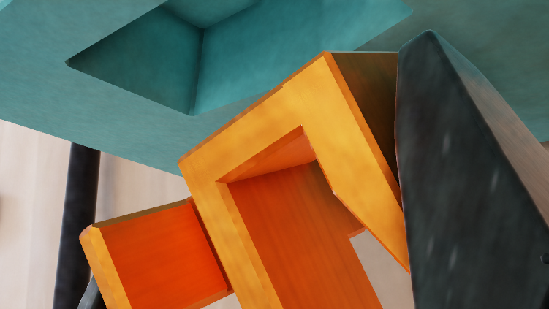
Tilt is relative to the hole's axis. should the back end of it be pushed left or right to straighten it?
left

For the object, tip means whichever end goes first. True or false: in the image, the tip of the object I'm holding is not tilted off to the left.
False

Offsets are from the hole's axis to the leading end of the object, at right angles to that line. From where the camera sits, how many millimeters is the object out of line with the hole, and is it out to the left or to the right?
2.6 mm, to the right

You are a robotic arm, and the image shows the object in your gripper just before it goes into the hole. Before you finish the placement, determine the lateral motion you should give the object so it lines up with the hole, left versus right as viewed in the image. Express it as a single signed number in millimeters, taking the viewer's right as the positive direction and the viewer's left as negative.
-2.6 mm

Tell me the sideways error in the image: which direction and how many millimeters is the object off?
Right, 2.6 mm

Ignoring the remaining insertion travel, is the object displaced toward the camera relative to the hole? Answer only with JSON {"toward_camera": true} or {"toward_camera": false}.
{"toward_camera": true}

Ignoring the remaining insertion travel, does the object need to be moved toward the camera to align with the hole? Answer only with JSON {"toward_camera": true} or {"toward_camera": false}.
{"toward_camera": false}

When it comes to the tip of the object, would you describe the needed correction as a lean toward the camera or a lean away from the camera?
Away

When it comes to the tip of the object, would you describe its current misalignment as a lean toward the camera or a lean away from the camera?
Toward
